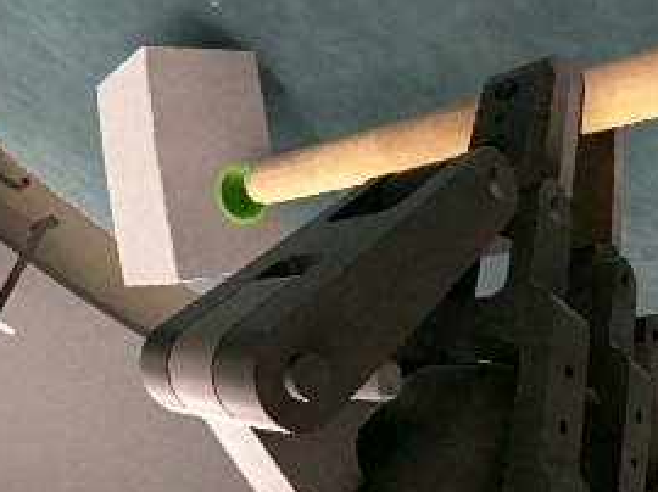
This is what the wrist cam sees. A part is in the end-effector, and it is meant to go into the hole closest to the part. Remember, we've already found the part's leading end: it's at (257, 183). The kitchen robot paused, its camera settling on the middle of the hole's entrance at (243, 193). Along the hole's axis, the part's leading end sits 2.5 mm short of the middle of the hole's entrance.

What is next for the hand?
Swing the part's back end 3° up in the image and 4° towards the camera, pivoting on its leading end. Move the part 2 mm down in the image and 6 mm towards the camera. Then push it straight in.

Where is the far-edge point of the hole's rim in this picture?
(263, 187)

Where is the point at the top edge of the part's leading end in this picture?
(252, 164)

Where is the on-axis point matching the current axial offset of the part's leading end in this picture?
(246, 192)

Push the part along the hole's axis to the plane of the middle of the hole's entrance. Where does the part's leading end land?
(254, 184)
